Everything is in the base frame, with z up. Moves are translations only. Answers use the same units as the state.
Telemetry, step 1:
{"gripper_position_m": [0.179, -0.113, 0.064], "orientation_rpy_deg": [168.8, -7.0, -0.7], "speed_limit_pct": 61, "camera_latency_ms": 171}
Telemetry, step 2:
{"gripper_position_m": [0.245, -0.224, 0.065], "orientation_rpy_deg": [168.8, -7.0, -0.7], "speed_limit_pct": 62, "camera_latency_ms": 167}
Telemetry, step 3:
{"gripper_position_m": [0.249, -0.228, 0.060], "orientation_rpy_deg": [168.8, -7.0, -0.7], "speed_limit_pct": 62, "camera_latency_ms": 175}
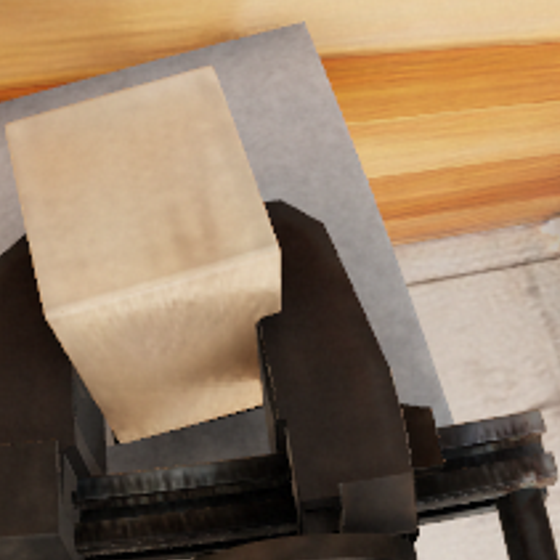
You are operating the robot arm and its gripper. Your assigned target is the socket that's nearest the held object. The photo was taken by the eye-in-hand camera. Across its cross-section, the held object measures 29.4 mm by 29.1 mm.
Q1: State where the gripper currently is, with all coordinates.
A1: [0.249, -0.228, 0.060]

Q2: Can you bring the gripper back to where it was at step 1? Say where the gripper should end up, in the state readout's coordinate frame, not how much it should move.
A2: [0.179, -0.113, 0.064]
